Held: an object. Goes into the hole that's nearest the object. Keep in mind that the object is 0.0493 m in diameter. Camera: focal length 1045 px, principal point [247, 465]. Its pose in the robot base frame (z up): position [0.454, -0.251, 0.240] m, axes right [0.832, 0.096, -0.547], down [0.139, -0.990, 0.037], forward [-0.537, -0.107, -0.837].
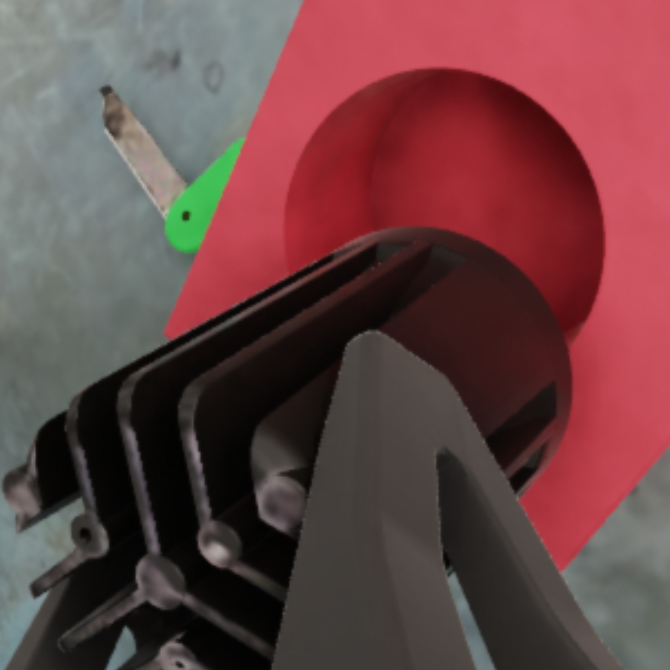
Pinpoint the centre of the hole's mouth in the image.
[431, 246]

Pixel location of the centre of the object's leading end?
[419, 378]

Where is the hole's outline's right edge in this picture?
[603, 269]

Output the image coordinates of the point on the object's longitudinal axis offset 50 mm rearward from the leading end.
[272, 494]

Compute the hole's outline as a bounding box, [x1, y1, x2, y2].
[284, 68, 604, 404]

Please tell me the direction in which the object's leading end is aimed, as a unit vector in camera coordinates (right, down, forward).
[0.50, -0.35, 0.79]

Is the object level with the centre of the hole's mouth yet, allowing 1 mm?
No

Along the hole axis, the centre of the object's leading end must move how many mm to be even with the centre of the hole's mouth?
5 mm

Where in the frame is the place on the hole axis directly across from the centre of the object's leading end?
[421, 253]

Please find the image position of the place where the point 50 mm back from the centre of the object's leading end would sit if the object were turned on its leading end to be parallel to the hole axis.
[271, 503]

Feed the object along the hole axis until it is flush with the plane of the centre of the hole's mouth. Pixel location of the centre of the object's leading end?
[429, 370]

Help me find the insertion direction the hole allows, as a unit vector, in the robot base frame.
[-0.06, 0.34, -0.94]

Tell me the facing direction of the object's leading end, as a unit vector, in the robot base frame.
[-0.06, 0.31, -0.95]

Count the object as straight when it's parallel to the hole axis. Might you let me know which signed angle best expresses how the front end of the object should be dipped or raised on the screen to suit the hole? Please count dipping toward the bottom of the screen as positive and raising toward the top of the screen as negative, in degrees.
-2°

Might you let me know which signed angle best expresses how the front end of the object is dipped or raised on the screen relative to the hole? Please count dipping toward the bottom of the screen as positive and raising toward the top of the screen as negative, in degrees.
+2°

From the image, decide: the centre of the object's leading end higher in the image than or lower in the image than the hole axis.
Lower

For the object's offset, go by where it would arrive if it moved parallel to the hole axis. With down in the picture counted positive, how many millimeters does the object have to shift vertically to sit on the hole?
-21 mm

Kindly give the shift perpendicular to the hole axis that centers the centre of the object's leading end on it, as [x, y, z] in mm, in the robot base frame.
[1.0, 19.4, 6.9]

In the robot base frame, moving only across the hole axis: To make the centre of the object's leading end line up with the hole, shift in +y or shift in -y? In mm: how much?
+y, 19 mm
